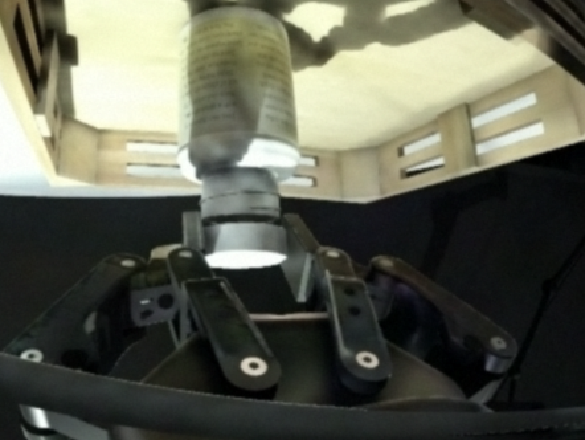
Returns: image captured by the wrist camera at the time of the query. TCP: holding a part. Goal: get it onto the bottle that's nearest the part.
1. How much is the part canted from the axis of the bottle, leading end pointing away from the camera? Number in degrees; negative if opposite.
8
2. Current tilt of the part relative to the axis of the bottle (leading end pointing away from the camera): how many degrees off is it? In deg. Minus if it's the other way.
8
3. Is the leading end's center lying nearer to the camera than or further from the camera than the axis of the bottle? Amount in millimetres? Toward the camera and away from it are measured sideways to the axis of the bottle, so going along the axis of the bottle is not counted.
Can't tell exactly from this view: somewhere between 13 mm nearer and 5 mm further. I'd look again from closer, or from another side.
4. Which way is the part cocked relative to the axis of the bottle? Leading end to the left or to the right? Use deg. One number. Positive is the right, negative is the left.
-1
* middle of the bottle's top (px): (240, 219)
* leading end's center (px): (240, 234)
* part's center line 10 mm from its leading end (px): (241, 257)
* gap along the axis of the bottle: 7 mm
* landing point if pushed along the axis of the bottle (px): (240, 218)
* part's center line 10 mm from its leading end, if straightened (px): (240, 258)
